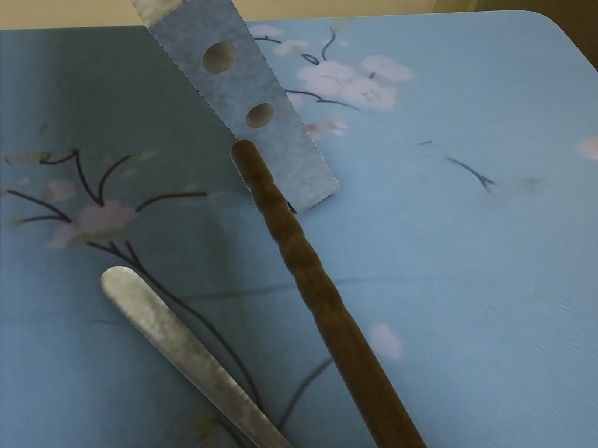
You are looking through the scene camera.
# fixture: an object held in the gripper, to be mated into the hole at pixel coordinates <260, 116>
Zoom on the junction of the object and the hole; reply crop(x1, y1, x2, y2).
crop(140, 70, 320, 250)
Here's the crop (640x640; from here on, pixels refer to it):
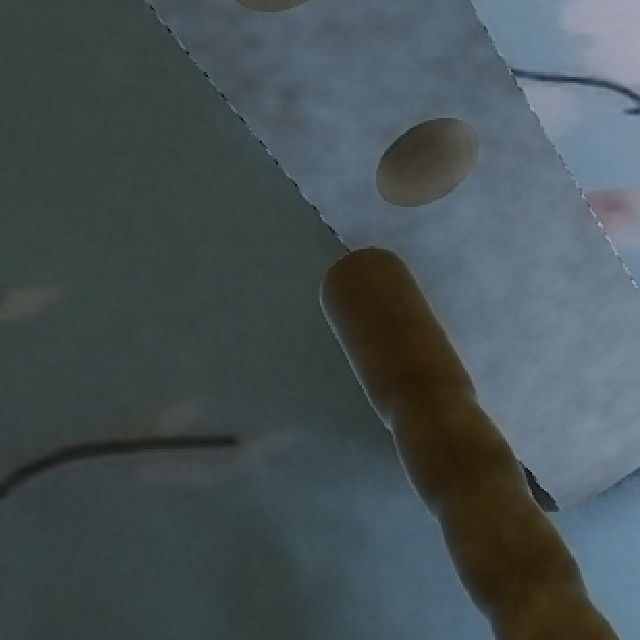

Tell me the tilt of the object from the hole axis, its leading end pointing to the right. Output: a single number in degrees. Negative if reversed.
+2

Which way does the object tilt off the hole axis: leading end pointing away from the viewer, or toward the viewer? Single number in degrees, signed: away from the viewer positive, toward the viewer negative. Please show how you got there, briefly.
Leading end at (362, 281)
30 mm back along its center line: (486, 514)
If it were straight, that would be at (530, 555)
The difference has a component of 48.3 px toward the viewer
At about 6.97 px/mm, that's 48.3 / 6.97 = 6.9 mm
Its tail end leans asin(6.9 / 30) = 13° that way, so its leading end points away from the viewer
Answer: +13
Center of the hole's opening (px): (427, 163)
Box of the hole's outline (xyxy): [375, 118, 479, 207]
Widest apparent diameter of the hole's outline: 114 px
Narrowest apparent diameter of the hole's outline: 75 px
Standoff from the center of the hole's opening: 8.9 mm
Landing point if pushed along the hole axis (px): (318, 210)
